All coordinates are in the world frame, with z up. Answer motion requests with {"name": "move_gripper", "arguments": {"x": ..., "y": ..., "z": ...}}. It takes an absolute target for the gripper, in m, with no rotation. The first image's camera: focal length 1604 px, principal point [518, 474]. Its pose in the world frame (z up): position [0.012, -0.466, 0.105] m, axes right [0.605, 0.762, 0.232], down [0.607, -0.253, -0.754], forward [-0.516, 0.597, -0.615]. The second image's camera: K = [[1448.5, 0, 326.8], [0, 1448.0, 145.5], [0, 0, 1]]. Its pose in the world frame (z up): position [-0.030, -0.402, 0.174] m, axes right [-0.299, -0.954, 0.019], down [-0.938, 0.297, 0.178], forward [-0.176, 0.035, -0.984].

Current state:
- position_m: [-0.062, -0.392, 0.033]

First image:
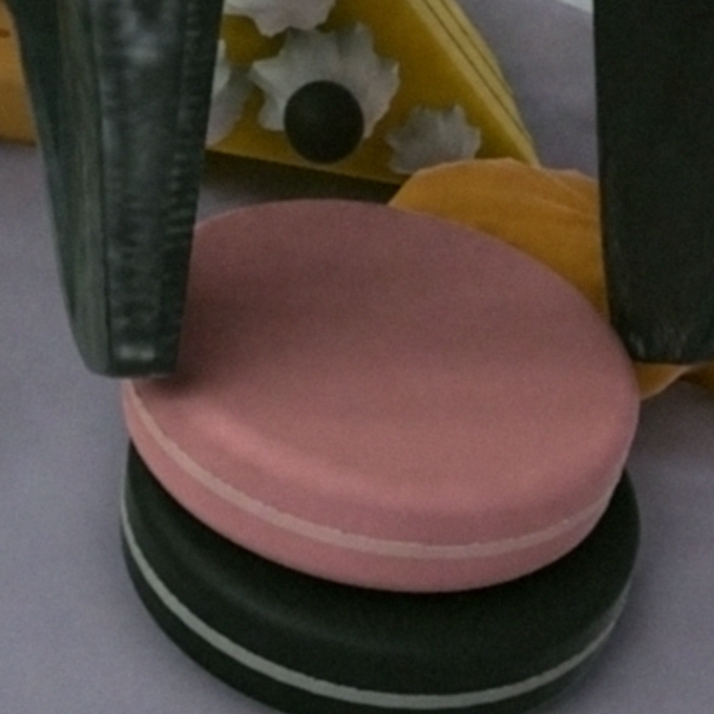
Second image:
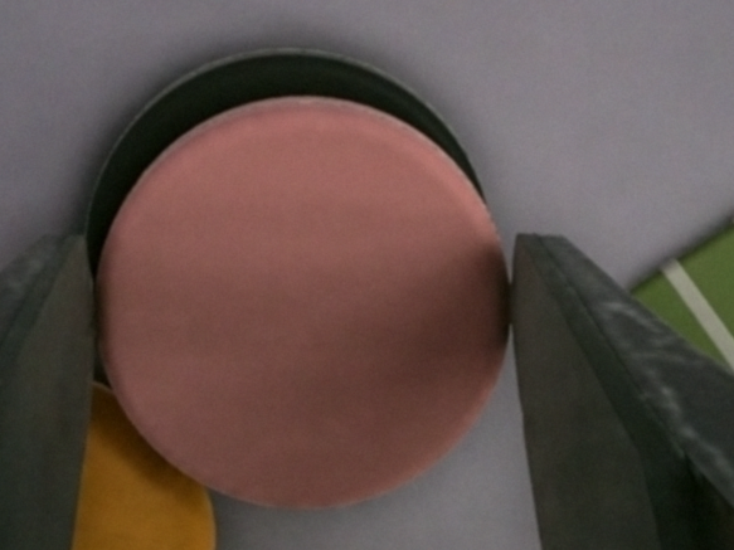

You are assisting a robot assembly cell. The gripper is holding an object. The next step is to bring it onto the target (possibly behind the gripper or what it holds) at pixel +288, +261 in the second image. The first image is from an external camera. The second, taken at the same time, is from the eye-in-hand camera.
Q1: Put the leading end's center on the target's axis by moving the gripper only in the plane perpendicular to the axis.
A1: {"name": "move_gripper", "arguments": {"x": -0.059, "y": -0.391, "z": 0.033}}
